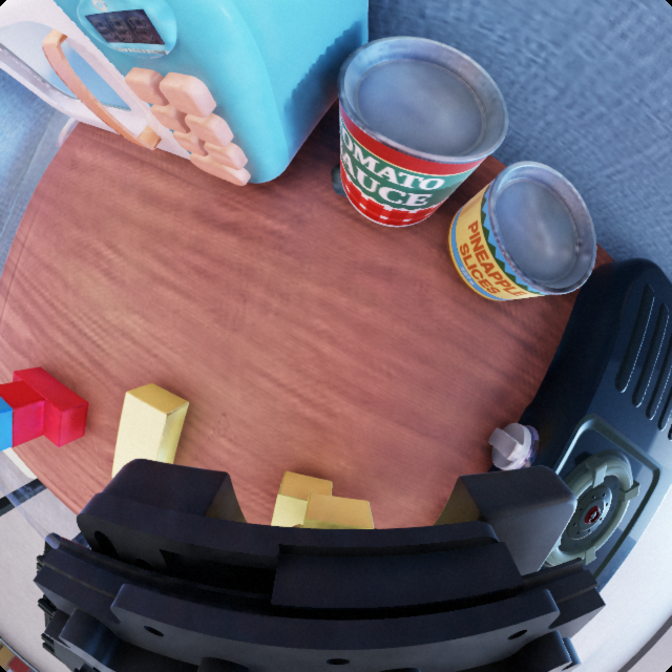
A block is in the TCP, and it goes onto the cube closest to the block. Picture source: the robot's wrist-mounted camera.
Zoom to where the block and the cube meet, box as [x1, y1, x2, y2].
[200, 380, 450, 630]
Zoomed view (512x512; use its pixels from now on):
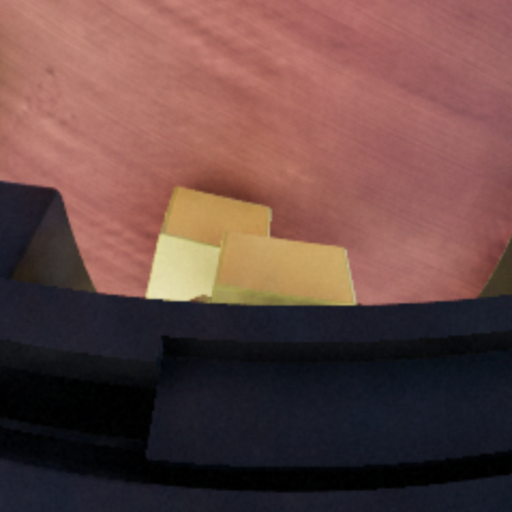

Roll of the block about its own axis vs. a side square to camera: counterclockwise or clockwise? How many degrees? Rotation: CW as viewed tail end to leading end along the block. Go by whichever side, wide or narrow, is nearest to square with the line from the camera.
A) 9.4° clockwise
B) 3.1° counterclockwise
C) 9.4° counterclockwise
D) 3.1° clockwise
A

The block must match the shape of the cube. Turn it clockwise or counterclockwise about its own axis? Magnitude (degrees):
3.7° clockwise

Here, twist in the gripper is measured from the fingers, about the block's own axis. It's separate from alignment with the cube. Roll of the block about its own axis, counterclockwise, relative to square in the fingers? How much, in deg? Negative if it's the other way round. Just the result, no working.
-8.1

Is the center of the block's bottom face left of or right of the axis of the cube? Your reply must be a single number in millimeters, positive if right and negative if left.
18.1

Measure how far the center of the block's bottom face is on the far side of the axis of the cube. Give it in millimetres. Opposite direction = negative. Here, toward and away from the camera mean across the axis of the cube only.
-6.8

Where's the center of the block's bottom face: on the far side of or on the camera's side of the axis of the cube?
Camera's side

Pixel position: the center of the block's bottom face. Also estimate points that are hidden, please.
(274, 287)

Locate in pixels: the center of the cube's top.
(203, 290)

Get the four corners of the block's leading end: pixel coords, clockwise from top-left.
(222, 228), (346, 246), (324, 339), (206, 323)

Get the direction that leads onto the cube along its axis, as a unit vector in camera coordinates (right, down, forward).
[-0.01, -0.04, 1.00]

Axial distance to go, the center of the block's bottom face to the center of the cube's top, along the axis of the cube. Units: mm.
5.3 mm

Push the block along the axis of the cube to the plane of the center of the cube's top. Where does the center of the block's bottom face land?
(274, 276)
